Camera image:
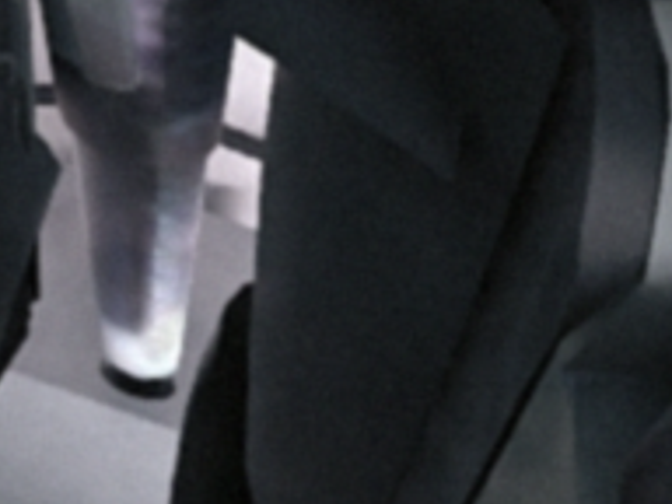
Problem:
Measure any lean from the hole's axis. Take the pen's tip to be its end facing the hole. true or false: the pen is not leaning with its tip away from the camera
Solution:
false

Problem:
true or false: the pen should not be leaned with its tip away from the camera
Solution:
true

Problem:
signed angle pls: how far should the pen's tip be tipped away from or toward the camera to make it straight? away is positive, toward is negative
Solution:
-28°

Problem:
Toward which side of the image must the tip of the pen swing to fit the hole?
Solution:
Left

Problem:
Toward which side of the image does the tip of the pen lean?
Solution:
Right

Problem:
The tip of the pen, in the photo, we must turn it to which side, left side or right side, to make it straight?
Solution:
left
